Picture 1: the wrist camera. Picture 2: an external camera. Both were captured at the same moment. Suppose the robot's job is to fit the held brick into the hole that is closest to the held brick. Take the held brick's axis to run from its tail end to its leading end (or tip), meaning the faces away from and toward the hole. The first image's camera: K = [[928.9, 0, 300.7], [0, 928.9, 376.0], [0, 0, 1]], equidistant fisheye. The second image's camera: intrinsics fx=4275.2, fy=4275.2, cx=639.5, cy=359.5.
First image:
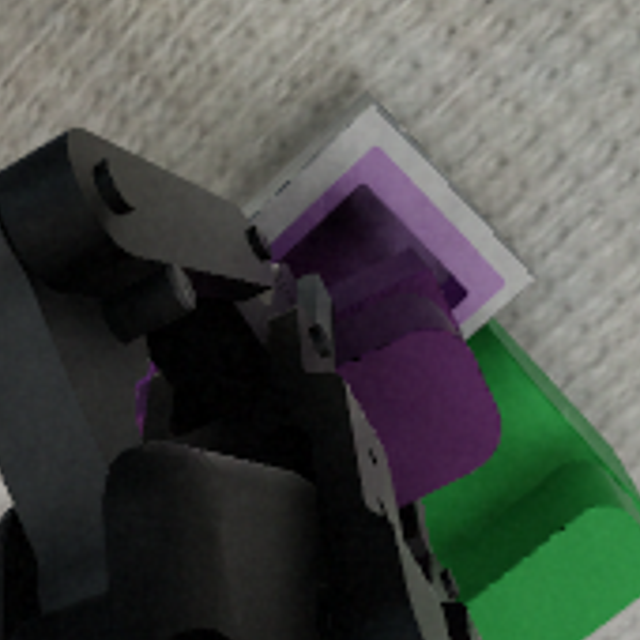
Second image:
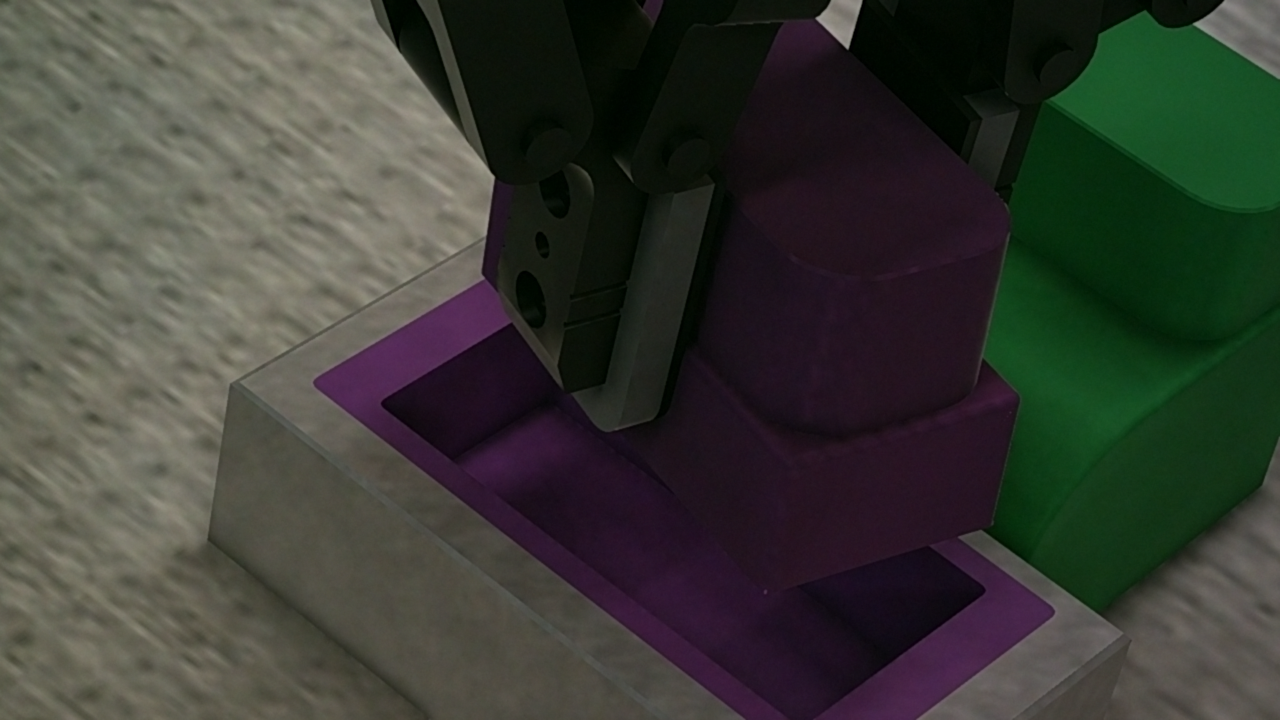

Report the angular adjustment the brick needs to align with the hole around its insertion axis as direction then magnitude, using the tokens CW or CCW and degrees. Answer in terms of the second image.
CCW 17.5

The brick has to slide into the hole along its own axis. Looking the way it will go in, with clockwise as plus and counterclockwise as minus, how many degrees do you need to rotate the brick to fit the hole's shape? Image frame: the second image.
-17.5°

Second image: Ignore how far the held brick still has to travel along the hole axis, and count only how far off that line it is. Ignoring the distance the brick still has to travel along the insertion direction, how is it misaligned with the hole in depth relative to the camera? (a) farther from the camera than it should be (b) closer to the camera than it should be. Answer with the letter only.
a

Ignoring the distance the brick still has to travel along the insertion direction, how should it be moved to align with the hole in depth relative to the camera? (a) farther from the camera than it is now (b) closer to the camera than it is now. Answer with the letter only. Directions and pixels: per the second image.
b

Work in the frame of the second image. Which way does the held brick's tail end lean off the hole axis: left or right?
Left

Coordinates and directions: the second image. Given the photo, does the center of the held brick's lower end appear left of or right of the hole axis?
Right

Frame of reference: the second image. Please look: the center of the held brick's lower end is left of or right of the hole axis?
Right

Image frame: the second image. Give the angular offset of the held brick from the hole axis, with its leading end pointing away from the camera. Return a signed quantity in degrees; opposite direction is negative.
-3.9

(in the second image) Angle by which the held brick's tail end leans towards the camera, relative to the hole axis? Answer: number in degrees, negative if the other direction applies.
-3.9
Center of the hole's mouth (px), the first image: (307, 340)
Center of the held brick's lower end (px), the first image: (307, 380)
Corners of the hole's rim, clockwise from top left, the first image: (149, 385), (362, 180), (471, 294), (257, 482)
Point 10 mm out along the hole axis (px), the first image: (306, 356)
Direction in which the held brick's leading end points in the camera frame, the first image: [-0.07, -0.34, 0.94]
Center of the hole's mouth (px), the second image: (681, 496)
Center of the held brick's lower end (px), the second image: (730, 395)
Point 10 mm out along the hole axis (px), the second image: (696, 433)
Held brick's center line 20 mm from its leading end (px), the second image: (755, 253)
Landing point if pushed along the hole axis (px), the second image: (704, 497)
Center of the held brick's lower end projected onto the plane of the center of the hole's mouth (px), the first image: (307, 352)

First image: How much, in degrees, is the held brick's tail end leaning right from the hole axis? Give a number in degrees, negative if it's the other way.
4.5

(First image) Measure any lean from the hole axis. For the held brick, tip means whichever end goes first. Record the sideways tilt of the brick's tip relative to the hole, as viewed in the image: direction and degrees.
Left, 4.5°
